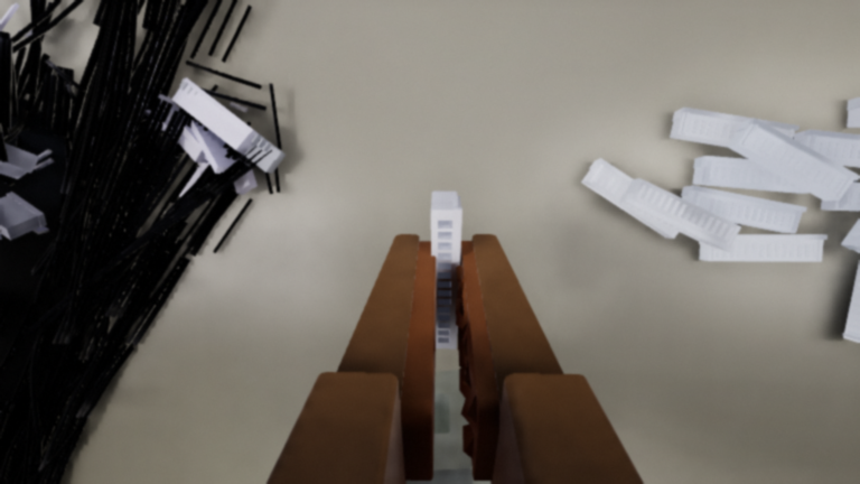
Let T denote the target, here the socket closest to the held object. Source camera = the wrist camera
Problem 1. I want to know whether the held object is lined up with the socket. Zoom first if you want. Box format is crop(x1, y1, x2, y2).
crop(320, 154, 650, 484)
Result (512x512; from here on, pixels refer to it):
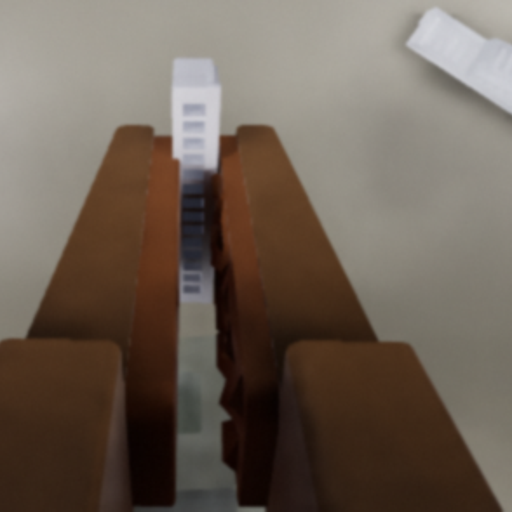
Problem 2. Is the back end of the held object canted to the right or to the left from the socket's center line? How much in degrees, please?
Right, 5°
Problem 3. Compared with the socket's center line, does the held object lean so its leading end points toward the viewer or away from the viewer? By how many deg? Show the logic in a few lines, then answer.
If it were straight, the held object would be seen about 59° from end-on
It's seen about 42° from end-on
Its back end leans 59 - 42 = 17° toward the viewer, so its leading end points away from the viewer
Answer: Away, 17°
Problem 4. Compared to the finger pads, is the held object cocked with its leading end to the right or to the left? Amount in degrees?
0°
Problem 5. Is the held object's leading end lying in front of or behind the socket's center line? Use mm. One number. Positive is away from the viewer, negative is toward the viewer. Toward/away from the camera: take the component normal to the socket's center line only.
1.4
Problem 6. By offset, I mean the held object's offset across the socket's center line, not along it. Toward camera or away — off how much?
1.4 mm away from the camera.
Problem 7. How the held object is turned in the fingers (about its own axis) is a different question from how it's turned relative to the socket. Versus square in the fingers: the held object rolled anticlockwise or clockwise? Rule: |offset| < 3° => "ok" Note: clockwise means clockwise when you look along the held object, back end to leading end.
ok
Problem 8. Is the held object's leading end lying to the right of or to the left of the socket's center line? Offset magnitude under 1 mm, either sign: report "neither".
Right
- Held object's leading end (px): [193, 280]
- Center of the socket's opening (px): [169, 401]
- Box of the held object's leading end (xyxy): [174, 259, 212, 304]
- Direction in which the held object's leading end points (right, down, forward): [0.01, 0.83, 0.55]
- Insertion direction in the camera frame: [0.12, 0.95, 0.28]
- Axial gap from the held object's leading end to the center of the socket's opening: 17.4 mm
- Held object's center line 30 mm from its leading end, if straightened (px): [165, 57]
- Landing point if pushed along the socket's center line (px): [207, 388]
